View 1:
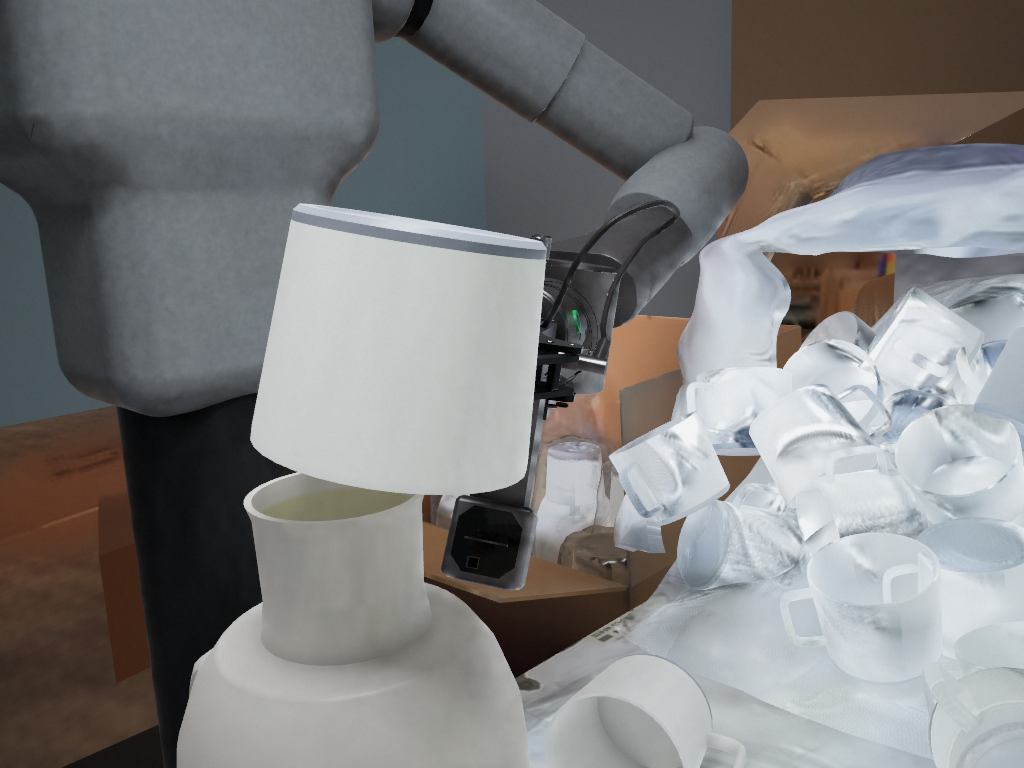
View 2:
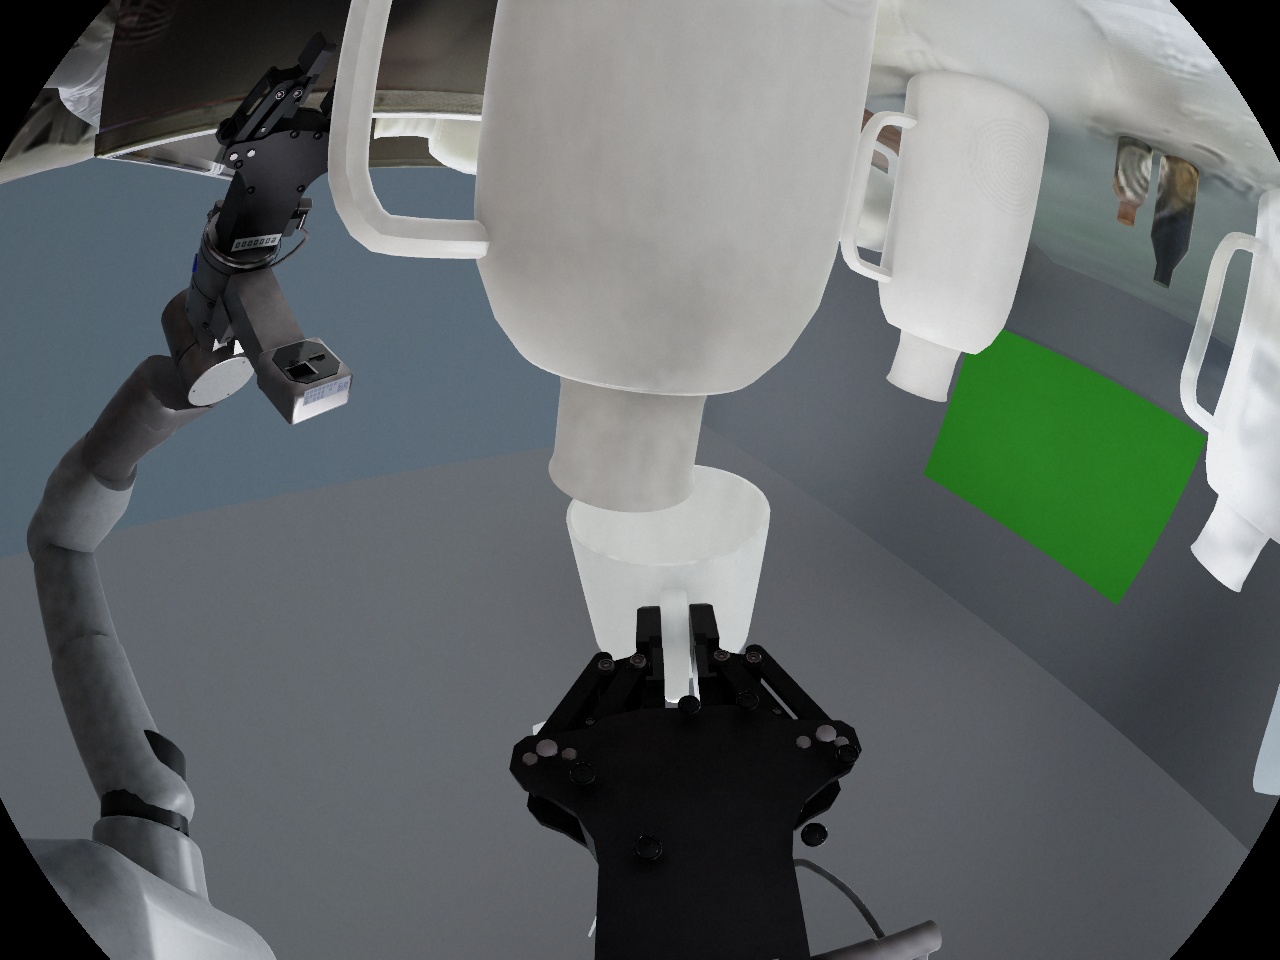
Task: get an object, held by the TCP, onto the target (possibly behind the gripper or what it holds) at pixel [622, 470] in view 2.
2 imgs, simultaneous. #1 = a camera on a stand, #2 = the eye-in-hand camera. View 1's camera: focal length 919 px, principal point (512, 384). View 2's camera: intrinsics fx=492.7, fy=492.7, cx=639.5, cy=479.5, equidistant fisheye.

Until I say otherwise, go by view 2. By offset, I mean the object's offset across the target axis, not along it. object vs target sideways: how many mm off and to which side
21.9 mm, right

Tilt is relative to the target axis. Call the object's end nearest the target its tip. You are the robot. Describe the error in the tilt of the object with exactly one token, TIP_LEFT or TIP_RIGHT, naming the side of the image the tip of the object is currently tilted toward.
TIP_LEFT

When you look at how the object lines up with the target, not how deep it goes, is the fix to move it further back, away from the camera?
No

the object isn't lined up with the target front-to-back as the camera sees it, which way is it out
back, away from the camera

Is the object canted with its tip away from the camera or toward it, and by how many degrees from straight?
Tip away from the camera, 3°
